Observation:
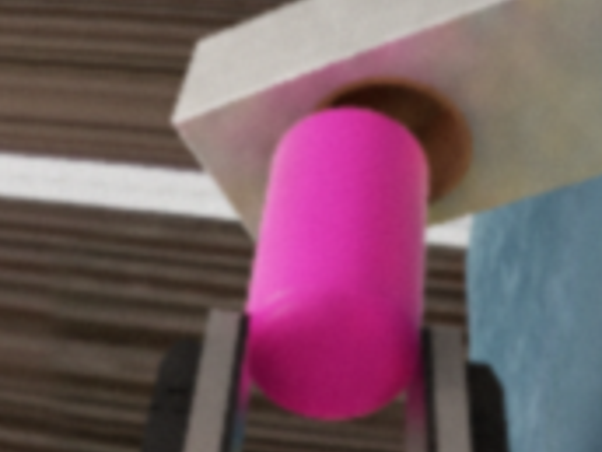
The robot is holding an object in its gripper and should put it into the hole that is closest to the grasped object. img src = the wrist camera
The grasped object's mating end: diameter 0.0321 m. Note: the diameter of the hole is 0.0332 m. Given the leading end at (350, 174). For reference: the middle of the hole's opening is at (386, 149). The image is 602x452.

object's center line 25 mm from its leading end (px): (343, 251)
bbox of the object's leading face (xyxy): [272, 107, 427, 235]
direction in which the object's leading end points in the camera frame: [0.13, -0.61, 0.78]
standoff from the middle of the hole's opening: 11.5 mm
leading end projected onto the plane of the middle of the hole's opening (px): (353, 140)

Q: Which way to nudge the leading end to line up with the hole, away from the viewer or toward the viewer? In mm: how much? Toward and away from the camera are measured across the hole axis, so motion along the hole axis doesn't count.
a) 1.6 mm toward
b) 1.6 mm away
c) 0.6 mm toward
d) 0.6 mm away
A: b

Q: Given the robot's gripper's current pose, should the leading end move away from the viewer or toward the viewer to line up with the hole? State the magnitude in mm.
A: 1.6 mm away

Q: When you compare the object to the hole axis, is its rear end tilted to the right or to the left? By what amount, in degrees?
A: 1 degree right

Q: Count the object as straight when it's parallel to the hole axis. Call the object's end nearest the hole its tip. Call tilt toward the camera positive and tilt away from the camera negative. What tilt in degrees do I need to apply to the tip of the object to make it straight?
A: +4°
